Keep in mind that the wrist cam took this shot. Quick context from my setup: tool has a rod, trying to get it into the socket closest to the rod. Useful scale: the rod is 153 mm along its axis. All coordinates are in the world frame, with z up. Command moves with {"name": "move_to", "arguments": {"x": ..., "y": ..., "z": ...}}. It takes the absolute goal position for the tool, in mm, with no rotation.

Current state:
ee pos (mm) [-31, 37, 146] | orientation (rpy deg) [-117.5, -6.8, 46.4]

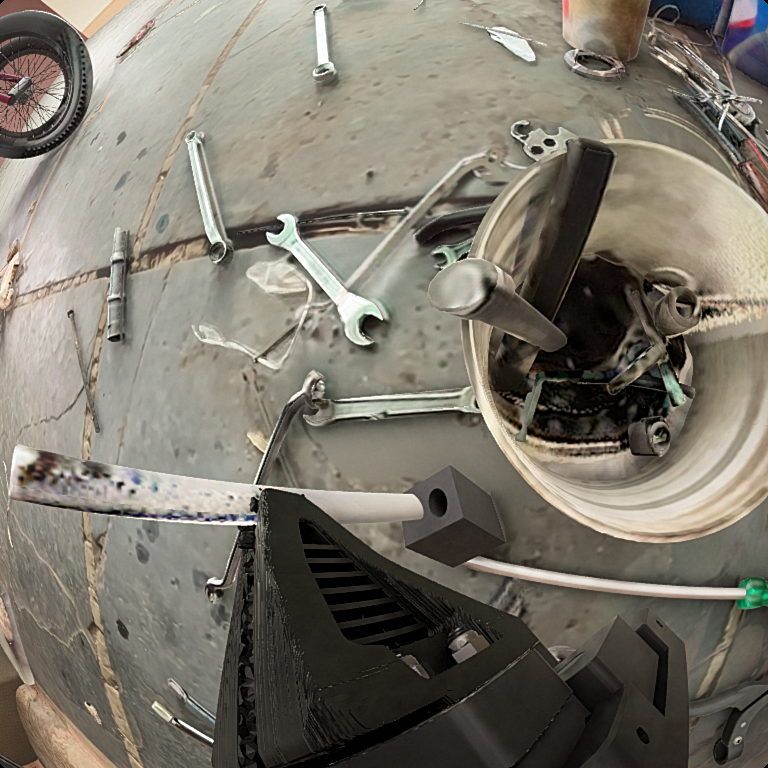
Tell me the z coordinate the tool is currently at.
146
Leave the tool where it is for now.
{"name": "move_to", "arguments": {"x": -31, "y": 37, "z": 146}}
